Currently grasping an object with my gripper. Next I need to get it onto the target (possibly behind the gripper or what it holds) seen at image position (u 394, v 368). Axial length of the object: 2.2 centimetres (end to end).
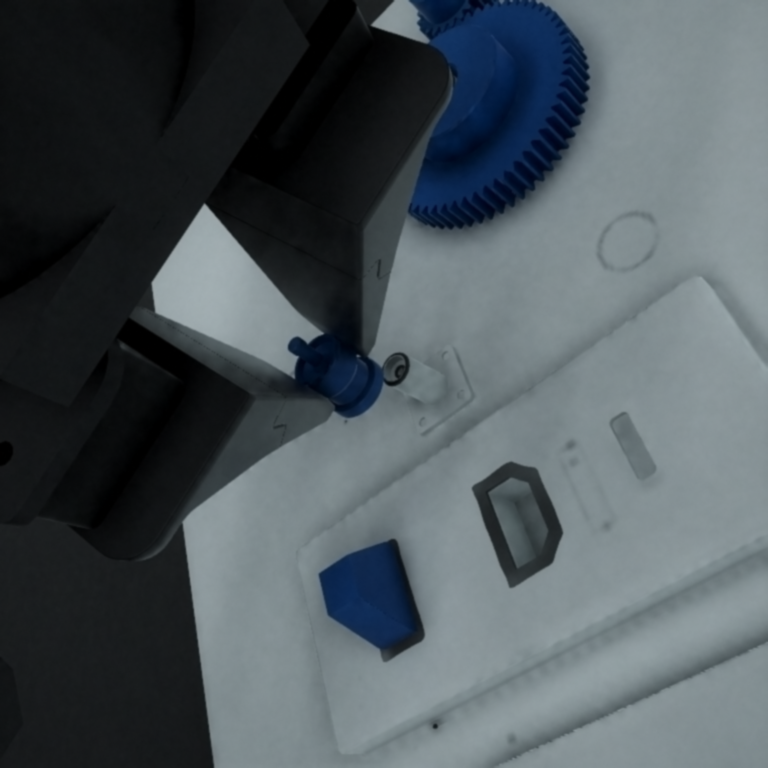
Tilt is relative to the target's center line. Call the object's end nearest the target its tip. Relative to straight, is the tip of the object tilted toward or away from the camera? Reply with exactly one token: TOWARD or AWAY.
TOWARD

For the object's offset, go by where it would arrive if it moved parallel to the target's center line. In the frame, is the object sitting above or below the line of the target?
Below

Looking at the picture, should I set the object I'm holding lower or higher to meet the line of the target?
higher

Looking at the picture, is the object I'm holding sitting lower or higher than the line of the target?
lower

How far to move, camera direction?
1.3 mm toward the camera.

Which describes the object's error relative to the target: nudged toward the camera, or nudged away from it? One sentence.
It's nudged away from the camera.

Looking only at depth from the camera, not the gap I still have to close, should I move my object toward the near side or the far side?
Toward the near side.

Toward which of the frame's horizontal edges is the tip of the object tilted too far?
Toward the bottom edge
